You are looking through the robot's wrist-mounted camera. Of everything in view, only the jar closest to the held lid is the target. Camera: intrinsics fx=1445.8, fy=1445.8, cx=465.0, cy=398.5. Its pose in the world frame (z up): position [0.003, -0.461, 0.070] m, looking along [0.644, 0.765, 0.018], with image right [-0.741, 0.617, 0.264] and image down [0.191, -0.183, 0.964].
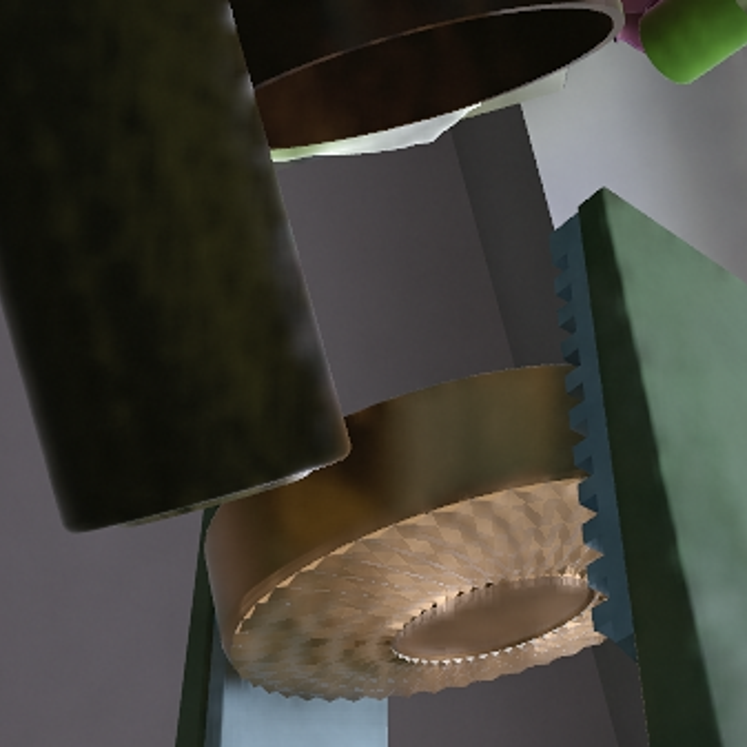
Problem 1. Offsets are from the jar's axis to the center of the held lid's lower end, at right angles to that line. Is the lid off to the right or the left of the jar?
It's off to the left.

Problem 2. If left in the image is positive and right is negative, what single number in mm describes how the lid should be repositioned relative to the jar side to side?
-6.5 mm

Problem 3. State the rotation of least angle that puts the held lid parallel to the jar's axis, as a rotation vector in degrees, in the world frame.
[-21, 19, 0]

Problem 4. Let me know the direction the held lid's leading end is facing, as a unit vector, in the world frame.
[0.31, 0.35, -0.88]

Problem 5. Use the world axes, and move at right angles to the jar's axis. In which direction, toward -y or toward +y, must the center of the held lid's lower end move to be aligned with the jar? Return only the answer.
+y

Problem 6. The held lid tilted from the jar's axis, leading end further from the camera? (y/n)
Yes

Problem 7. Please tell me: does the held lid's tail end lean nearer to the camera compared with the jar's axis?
Yes

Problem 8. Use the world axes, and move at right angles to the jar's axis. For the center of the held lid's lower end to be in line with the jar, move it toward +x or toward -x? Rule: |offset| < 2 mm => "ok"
-x

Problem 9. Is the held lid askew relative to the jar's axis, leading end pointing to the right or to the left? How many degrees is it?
1° left

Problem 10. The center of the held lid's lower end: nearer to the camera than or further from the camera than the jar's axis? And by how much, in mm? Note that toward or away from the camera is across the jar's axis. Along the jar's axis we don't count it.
0.3 mm further

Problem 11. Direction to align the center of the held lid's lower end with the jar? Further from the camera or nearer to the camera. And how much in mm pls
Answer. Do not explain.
0.3 mm nearer

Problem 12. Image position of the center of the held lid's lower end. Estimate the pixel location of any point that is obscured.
(461, 499)

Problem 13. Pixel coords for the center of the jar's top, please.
(411, 84)

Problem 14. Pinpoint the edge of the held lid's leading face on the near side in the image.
(421, 385)

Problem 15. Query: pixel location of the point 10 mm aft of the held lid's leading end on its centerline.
(486, 585)

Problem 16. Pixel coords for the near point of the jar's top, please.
(403, 31)

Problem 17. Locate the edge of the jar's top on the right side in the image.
(625, 25)

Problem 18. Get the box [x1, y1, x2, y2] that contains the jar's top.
[195, 3, 626, 151]

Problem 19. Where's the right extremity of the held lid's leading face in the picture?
(709, 427)

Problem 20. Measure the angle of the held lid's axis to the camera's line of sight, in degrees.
67

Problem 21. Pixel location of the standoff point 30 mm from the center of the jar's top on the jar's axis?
(486, 358)

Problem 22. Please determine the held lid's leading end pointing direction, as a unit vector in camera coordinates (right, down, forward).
[-0.25, -0.86, 0.45]

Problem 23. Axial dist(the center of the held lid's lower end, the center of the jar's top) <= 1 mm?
No

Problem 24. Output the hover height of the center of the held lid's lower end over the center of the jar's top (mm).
43.8

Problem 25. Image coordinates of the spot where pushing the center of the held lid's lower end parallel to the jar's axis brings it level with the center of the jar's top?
(352, 100)
